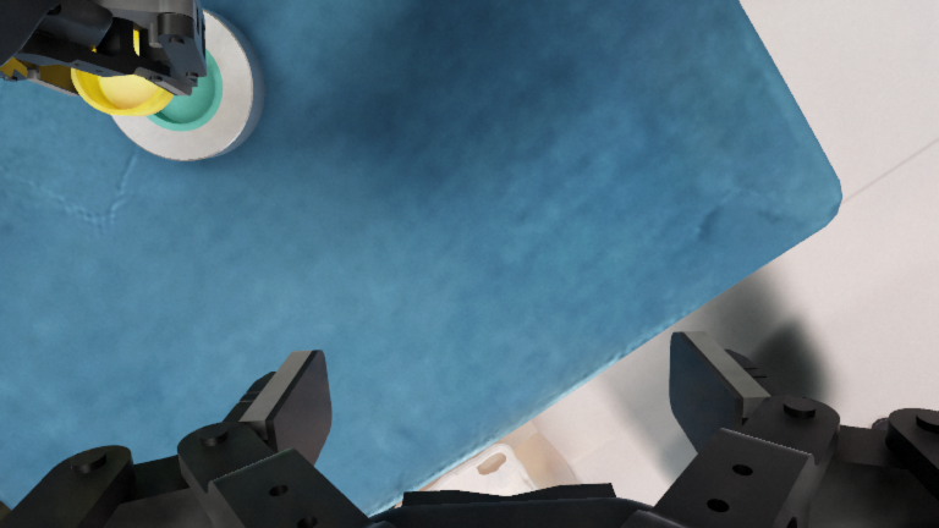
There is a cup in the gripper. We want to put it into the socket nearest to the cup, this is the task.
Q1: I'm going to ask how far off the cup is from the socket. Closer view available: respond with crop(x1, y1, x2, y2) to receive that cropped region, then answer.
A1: crop(60, 0, 280, 220)
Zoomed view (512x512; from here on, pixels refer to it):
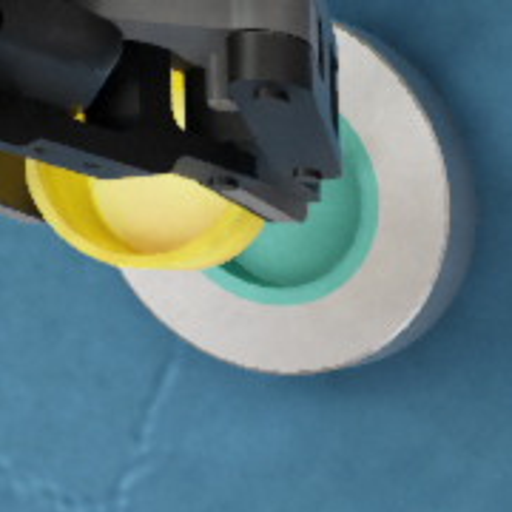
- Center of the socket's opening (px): [268, 193]
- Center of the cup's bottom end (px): [181, 179]
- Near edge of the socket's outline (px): [362, 201]
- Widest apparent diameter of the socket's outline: 203 px
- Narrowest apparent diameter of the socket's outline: 177 px
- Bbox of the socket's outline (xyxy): [175, 93, 361, 288]
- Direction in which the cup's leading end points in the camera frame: [-0.07, -0.04, 1.00]
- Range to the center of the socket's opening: 39.5 cm
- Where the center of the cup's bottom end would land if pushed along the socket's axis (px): [252, 185]
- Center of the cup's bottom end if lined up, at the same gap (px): [198, 187]
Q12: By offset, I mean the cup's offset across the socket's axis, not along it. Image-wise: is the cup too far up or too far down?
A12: Too far up
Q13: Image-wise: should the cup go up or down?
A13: Down
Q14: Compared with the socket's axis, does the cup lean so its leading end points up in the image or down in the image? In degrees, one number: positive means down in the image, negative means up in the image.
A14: +12
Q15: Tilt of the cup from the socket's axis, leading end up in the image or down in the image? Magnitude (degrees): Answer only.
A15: 12 degrees down
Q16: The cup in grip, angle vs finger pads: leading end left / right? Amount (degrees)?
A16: Unclear from this view: probably between 28 degrees left and 18 degrees right. A closer look or another angle would help.
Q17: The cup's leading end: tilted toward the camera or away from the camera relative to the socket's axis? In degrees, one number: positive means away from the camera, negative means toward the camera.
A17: +4
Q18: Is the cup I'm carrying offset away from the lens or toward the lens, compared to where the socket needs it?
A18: It's offset away from the lens.
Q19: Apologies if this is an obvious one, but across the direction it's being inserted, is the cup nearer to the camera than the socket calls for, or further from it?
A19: further
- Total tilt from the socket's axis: 13 degrees
